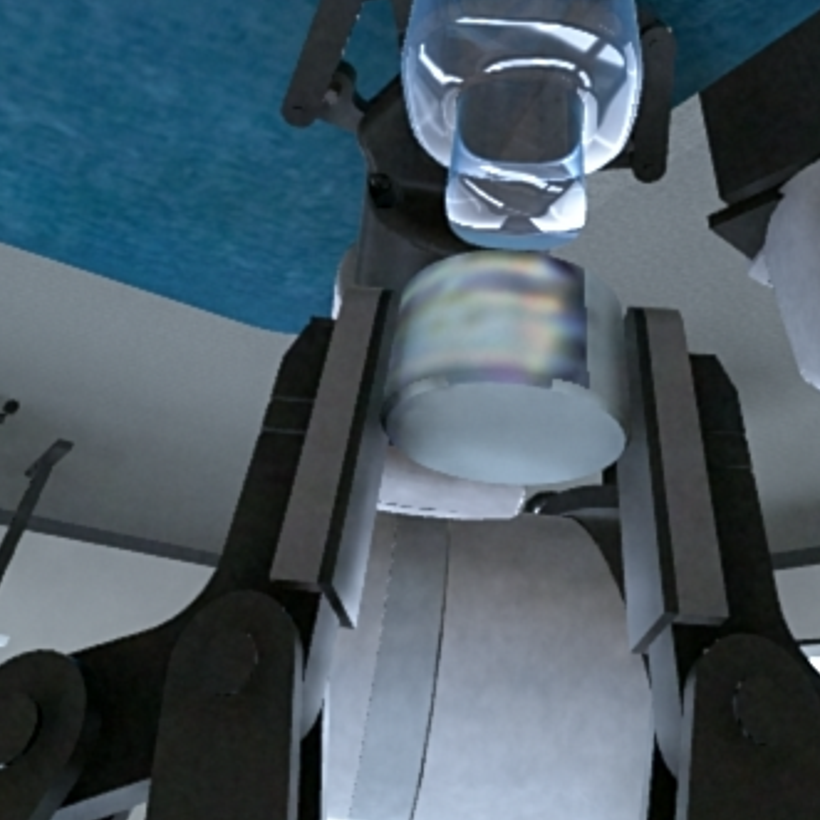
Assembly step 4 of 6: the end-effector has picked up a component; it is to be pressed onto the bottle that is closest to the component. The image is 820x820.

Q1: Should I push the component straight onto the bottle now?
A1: Not yet. Tilt the component's back end 3° further from the camera, pivoting on its leading end. Move the component 6.8 mm further from the camera. Then slide it straight on.
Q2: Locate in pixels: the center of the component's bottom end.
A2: (510, 317)
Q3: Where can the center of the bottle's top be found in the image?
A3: (515, 211)
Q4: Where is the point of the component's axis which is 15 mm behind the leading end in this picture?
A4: (506, 416)
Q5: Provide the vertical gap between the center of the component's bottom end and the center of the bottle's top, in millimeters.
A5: 24.3 mm
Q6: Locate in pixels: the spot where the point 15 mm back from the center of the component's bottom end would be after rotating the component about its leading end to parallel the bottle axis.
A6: (506, 418)
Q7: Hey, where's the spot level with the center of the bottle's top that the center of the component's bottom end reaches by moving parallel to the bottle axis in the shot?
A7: (516, 188)
